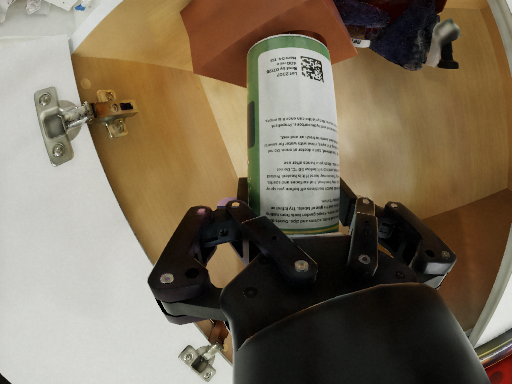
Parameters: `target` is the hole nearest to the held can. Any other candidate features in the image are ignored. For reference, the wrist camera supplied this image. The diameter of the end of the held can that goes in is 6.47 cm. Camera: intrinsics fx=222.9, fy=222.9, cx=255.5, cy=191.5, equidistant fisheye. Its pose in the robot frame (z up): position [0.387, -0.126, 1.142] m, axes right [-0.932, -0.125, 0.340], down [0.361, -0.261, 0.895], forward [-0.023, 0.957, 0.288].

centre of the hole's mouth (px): (289, 54)
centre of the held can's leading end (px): (288, 56)
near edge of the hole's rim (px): (282, 32)
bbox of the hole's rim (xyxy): [250, 30, 326, 72]
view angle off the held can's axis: 58 deg
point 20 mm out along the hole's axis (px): (295, 73)
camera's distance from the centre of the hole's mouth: 20.4 cm
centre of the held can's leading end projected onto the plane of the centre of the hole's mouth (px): (284, 46)
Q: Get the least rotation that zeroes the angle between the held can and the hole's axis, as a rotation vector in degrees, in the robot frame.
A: [1, -11, -3]
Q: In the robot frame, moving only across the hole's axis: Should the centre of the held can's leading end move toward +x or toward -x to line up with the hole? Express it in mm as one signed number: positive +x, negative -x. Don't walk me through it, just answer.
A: -5.9
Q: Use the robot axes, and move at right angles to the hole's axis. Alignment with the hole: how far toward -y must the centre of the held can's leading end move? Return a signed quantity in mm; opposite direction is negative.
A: -12.0
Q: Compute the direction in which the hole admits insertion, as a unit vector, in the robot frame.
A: [-0.16, 0.26, -0.95]
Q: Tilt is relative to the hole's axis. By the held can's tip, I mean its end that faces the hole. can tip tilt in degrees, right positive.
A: 11
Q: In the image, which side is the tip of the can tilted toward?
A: Right
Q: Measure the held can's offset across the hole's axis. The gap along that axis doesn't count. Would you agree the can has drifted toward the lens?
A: Yes
